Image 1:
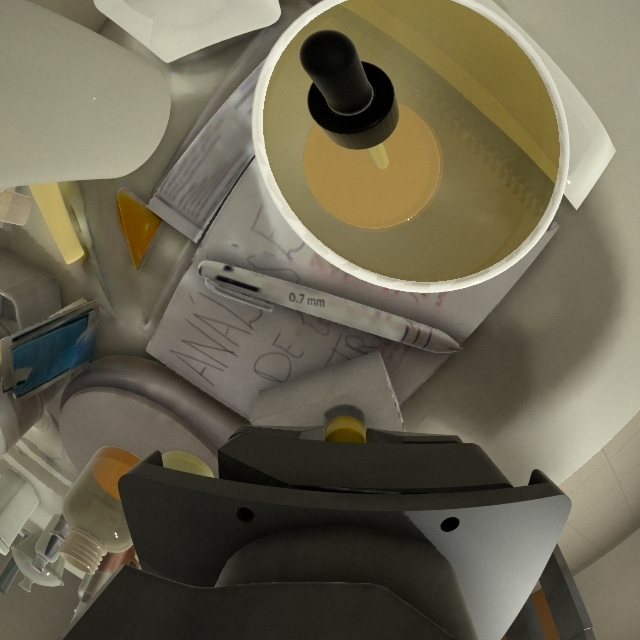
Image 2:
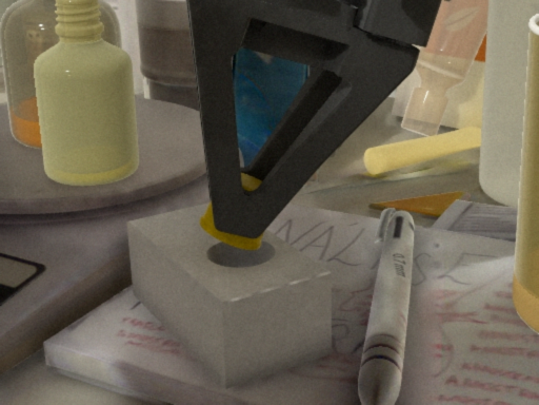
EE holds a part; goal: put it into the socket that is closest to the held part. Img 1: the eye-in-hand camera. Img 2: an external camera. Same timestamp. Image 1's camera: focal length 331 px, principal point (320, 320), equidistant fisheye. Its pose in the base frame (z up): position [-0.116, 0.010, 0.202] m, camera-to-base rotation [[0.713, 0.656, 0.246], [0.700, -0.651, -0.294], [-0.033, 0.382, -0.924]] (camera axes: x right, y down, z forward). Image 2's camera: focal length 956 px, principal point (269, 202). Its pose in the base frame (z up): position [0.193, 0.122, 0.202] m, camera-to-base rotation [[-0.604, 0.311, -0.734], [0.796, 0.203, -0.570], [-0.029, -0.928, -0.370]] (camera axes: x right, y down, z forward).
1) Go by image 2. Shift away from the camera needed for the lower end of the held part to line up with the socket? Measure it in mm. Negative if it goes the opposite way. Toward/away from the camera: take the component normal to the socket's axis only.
+0.8

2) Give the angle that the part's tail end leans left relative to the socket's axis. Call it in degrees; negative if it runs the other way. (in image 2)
-25.2

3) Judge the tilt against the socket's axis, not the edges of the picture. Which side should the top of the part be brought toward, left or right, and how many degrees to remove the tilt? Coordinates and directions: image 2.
Left, 25.2°
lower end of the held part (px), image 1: (344, 435)
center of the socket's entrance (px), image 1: (343, 421)
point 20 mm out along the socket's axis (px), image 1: (344, 448)
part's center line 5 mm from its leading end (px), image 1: (344, 438)
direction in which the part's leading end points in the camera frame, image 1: [0.07, 0.05, 1.00]
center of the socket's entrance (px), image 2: (241, 252)
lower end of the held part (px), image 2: (229, 234)
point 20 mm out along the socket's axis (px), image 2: (238, 196)
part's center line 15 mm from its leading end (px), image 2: (247, 194)
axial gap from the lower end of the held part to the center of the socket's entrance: 7.2 mm
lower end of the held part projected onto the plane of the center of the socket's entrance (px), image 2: (230, 254)
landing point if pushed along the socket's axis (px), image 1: (344, 426)
